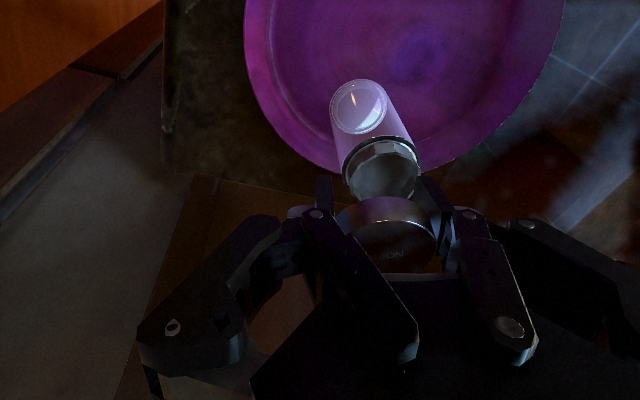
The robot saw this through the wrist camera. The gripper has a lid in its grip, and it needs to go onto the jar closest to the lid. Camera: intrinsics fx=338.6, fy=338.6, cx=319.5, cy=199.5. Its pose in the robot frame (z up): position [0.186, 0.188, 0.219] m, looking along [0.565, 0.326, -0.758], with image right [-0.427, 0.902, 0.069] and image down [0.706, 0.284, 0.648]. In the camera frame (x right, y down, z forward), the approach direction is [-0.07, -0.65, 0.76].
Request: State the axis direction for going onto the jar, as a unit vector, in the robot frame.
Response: [0.00, 0.00, -1.00]
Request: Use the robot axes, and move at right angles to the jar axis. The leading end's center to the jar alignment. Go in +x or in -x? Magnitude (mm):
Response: -x, 3.3 mm
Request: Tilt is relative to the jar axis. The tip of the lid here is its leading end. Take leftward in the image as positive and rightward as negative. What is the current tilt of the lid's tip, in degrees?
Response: -4°
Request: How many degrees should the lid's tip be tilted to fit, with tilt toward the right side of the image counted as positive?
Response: -4°
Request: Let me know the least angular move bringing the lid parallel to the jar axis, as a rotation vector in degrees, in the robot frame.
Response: [-1, -6, 0]
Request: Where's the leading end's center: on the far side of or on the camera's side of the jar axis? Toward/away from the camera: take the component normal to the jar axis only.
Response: Camera's side
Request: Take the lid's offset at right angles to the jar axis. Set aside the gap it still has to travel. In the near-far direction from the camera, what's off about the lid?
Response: It's too near the camera.
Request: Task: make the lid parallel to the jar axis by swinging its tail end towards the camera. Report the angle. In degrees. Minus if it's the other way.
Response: 4
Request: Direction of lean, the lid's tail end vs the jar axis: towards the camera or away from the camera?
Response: Away
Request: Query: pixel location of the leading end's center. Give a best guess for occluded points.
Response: (379, 231)
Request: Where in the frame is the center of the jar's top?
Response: (385, 182)
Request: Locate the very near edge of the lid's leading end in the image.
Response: (367, 198)
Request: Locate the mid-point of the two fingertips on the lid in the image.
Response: (369, 193)
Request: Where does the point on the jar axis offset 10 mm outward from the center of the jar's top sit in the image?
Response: (389, 194)
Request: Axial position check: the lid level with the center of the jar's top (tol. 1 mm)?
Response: No
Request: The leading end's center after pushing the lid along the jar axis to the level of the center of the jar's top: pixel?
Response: (364, 181)
